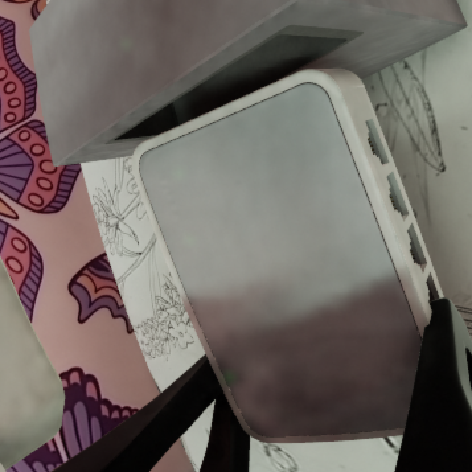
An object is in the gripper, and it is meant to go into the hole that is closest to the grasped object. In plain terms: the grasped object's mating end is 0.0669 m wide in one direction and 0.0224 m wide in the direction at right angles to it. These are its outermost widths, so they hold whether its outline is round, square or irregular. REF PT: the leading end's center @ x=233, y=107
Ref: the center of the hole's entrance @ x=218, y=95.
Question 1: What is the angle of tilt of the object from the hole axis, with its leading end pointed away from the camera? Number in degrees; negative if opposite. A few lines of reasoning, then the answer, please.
If it were straight, the object would be seen about 78° from end-on
It's seen about 83° from end-on
Its tail end leans 83 - 78 = 5° further from the camera, so its leading end points nearer to the camera
Answer: -5

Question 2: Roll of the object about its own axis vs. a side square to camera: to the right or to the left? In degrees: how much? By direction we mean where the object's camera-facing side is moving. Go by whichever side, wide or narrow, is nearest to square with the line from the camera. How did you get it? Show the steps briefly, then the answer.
Across its leading end, its midline runs from x=155, y=141 to x=330, y=63
Square to the camera, that would run from x=130, y=144 to x=336, y=69
So it's rolled about 31° to the left
Answer: left, 31°

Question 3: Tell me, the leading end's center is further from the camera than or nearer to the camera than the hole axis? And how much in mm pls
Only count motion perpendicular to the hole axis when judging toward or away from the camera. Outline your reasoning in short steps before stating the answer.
Leading end at x=233, y=107, hole at x=218, y=95
Gap along the axis ≈ 3.1 mm
Pushed straight in, it lands at x=229, y=96
Its miss has a component of 4.1 px further from the camera
Scale that way ≈ 0.86 px/mm
Offset = 4.1 / 0.86 = 4.8 mm
Answer: further, 4.8 mm

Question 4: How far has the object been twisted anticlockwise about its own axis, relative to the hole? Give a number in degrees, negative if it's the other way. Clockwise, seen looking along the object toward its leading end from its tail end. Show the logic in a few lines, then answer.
Across its leading end, its midline runs from x=155, y=141 to x=330, y=63
Matched to the hole, that would run from x=172, y=138 to x=316, y=65
So it's rolled about 14° clockwise
Answer: -14

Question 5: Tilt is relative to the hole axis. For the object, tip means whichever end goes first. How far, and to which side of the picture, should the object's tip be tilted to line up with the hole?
3° to the right

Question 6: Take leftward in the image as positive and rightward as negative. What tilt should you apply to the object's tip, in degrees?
-3°
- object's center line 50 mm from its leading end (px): x=298, y=278
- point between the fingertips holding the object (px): x=330, y=339
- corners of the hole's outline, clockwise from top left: x=113, y=140, x=279, y=34, x=351, y=39, x=182, y=132
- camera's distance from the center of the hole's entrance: 13.0 cm
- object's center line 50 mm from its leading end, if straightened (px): x=290, y=284
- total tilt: 5°
